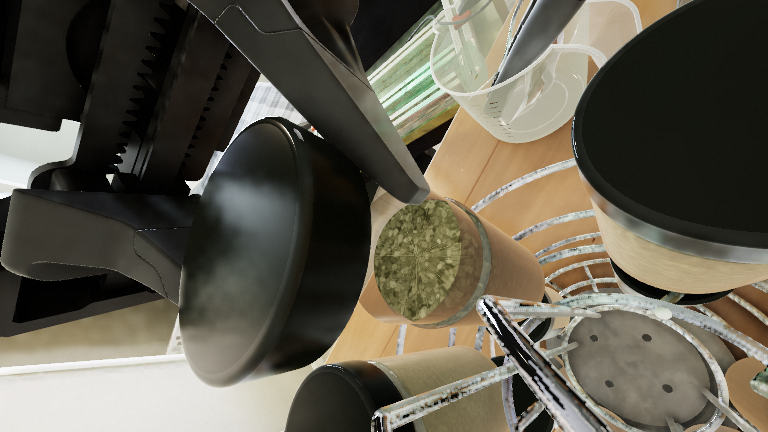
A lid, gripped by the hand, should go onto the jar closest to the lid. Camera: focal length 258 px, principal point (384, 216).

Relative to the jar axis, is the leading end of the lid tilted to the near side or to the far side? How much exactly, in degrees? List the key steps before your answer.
Leading end at (290, 246)
10 mm back along its center line: (240, 238)
If it were straight, that would be at (239, 234)
The difference has a component of 1.3 px to the near side
At about 1.97 px/mm, that's 1.3 / 1.97 = 0.7 mm
Its back end leans asin(0.7 / 10) = 4° that way, so its leading end points to the far side
Final answer: 4 deg to the far side
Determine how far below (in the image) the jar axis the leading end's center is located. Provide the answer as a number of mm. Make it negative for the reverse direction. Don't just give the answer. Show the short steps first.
Leading end at (290, 246), jar at (416, 255)
Gap along the axis ≈ 41.8 mm
Pushed straight on, it lands at (409, 271)
Its miss has a component of 17.5 px toward the bottom of the picture
Scale that way ≈ 3.16 px/mm
Offset = 17.5 / 3.16 = 5.5 mm
Final answer: 5.5
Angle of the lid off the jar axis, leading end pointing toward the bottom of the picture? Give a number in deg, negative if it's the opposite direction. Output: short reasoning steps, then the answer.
Leading end at (290, 246)
10 mm back along its center line: (240, 238)
If it were straight, that would be at (239, 234)
The difference has a component of 3.5 px toward the bottom of the picture
At about 5.77 px/mm, that's 3.5 / 5.77 = 0.6 mm
Its back end leans asin(0.6 / 10) = 3° that way, so its leading end points toward the top of the picture
Final answer: -3
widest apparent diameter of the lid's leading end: 230 px
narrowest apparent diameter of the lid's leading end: 128 px
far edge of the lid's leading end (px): (246, 231)
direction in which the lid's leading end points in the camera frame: [0.62, 0.22, 0.75]
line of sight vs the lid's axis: 59 deg
